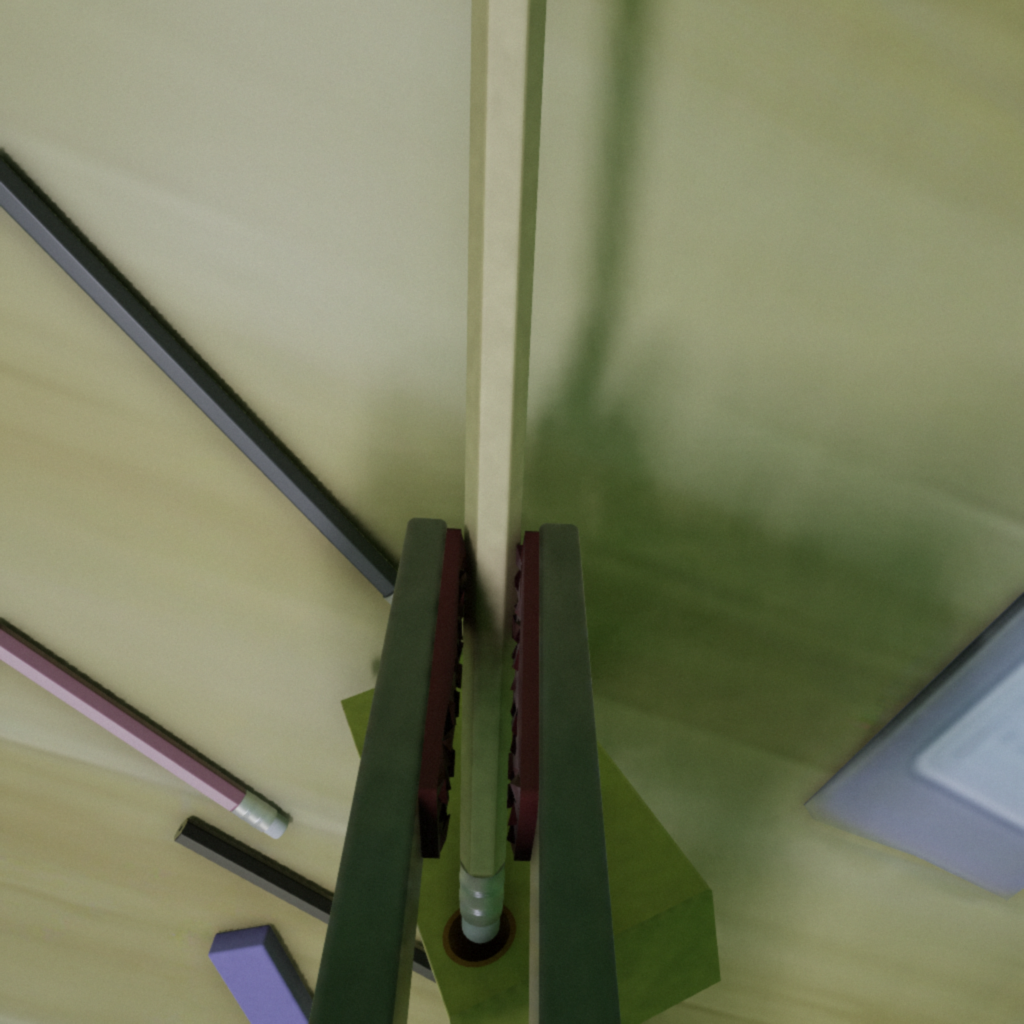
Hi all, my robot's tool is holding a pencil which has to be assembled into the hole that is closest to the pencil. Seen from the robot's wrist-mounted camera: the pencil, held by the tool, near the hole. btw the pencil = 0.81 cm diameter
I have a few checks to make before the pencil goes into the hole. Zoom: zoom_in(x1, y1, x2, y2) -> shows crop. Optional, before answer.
zoom_in(380, 810, 560, 990)
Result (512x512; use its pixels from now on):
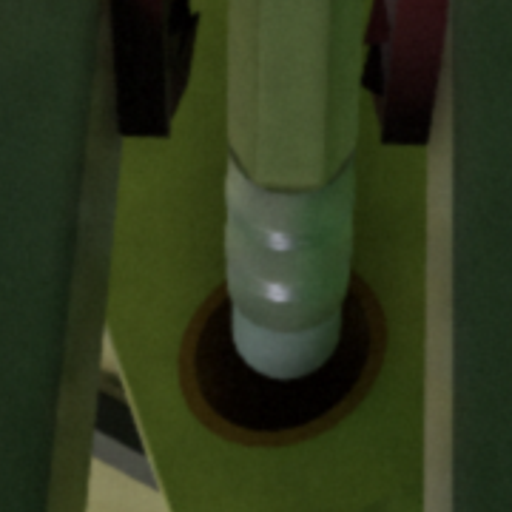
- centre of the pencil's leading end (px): (285, 336)
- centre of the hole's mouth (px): (282, 347)
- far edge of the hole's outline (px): (261, 275)
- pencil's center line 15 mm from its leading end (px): (290, 175)
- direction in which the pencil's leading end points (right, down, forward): [-0.04, 0.89, 0.45]
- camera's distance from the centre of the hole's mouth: 17.4 cm
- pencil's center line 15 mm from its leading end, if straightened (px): (240, 177)
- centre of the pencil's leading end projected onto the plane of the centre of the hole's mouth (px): (288, 344)
